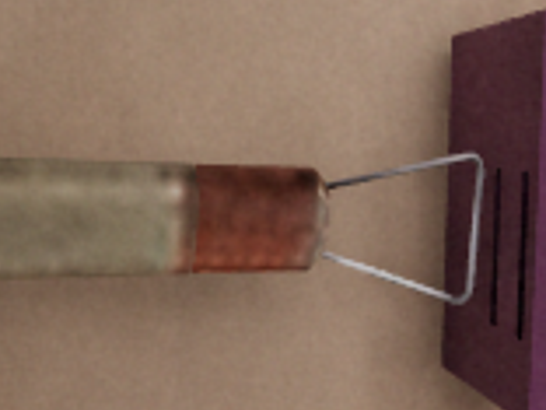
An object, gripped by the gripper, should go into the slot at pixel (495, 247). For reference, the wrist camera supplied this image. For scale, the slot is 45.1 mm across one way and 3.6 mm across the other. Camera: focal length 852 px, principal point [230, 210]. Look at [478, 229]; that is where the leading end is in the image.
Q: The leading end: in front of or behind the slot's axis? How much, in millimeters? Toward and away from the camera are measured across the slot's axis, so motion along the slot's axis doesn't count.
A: Can't tell exactly from this view: somewhere between 1.0 mm in front and 9.0 mm behind. A closer look or another angle would help.

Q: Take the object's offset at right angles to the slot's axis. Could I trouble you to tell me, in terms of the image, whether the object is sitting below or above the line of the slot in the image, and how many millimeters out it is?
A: Above, 5.3 mm

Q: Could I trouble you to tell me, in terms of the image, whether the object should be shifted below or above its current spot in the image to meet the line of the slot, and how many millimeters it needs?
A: Below, 5.3 mm

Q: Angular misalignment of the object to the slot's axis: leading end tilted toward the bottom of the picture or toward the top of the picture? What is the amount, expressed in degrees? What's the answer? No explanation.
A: 0 deg

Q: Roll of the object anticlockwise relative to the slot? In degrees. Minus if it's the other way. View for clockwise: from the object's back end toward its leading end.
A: -3

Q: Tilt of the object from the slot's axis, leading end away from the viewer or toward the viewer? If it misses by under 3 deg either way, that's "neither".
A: away
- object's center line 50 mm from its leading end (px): [320, 229]
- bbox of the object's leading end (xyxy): [470, 158, 485, 298]
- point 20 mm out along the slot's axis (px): [427, 248]
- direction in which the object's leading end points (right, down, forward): [0.94, 0.00, 0.34]
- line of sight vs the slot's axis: 65 deg
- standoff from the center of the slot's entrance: 3.5 mm
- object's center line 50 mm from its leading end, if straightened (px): [307, 230]
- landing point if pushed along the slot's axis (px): [489, 229]
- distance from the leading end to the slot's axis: 6.5 mm
